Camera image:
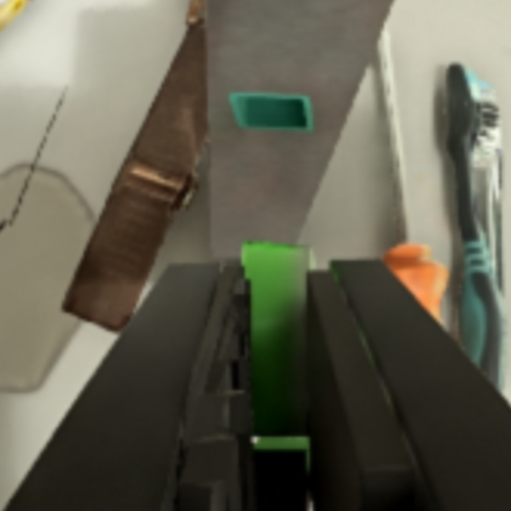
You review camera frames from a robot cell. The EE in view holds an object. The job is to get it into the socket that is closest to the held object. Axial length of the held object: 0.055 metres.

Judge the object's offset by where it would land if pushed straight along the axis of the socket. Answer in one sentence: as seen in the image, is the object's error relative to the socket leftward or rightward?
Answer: Its error is rightward.
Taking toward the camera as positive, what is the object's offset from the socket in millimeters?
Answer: 6.9 mm
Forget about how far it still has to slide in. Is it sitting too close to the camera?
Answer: Yes
